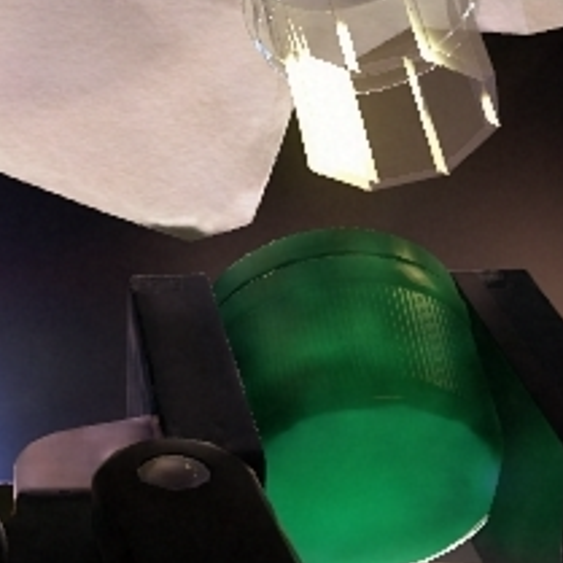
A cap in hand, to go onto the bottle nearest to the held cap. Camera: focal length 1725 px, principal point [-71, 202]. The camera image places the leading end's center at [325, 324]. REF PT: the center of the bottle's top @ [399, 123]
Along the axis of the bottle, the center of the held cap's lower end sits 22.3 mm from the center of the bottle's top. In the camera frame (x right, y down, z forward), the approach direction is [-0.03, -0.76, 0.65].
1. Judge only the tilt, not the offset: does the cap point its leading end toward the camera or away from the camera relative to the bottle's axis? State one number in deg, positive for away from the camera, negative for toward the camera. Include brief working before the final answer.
If it were straight, the cap would be seen about 55° from end-on
It's seen about 46° from end-on
Its back end leans 55 - 46 = 9° toward the camera, so its leading end points away from the camera
Answer: 9
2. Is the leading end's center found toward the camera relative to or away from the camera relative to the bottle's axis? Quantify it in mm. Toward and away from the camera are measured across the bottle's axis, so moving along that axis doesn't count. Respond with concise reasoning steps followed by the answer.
Leading end at [325, 324], bottle at [399, 123]
Gap along the axis ≈ 22.3 mm
Pushed straight on, it lands at [286, 153]
Its miss has a component of 1.4 px away from the camera
Scale that way ≈ 6.34 px/mm
Offset = 1.4 / 6.34 = 0.2 mm
Answer: 0.2 mm away
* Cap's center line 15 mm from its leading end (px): [352, 444]
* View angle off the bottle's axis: 49 deg
